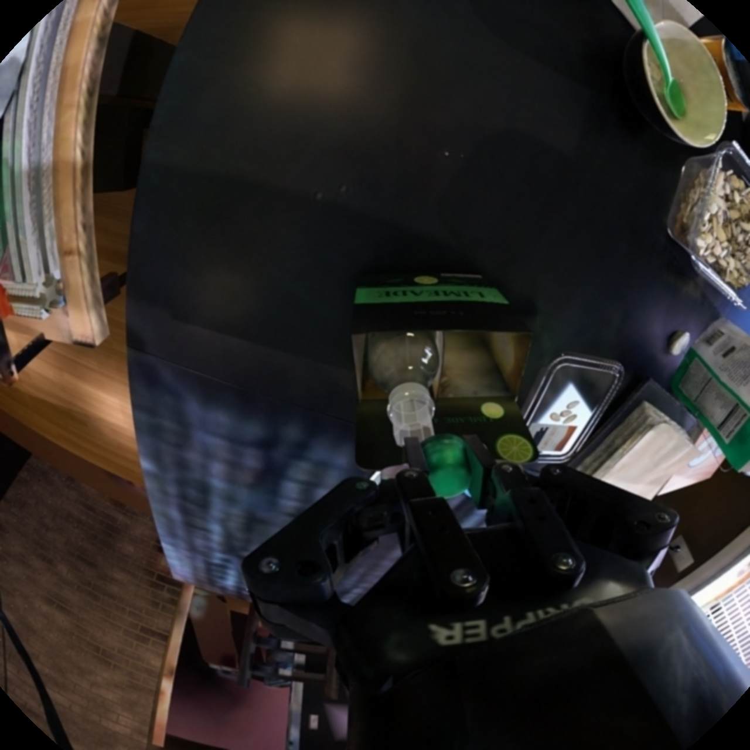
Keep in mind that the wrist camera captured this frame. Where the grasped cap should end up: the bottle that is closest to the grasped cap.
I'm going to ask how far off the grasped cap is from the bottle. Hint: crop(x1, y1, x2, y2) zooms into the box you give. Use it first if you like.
crop(350, 380, 490, 520)
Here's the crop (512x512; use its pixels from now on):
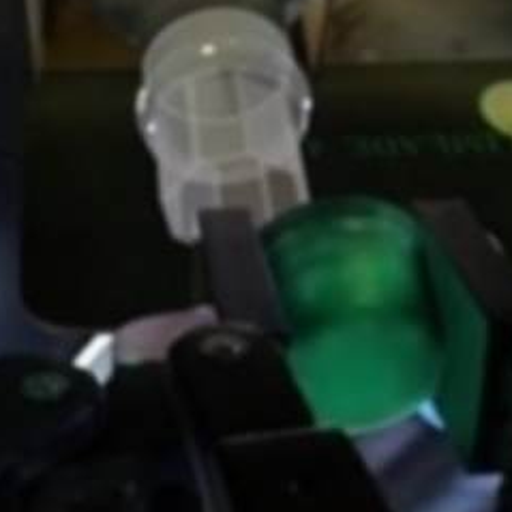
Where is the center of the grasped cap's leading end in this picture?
(331, 260)
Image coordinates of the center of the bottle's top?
(237, 204)
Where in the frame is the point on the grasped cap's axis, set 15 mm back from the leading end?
(347, 346)
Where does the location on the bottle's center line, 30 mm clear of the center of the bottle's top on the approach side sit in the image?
(260, 382)
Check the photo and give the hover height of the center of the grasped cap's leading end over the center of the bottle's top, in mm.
7.4
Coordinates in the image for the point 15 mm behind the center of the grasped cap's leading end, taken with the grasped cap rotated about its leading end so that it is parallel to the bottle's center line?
(348, 347)
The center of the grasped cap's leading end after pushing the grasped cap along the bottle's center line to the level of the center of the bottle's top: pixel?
(324, 221)
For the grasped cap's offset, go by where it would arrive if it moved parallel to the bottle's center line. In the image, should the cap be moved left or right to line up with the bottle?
Left
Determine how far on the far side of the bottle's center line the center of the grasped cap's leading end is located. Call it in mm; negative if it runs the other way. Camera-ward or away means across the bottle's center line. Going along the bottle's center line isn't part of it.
6.4
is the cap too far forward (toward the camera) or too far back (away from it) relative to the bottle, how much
too far back, 6.4 mm
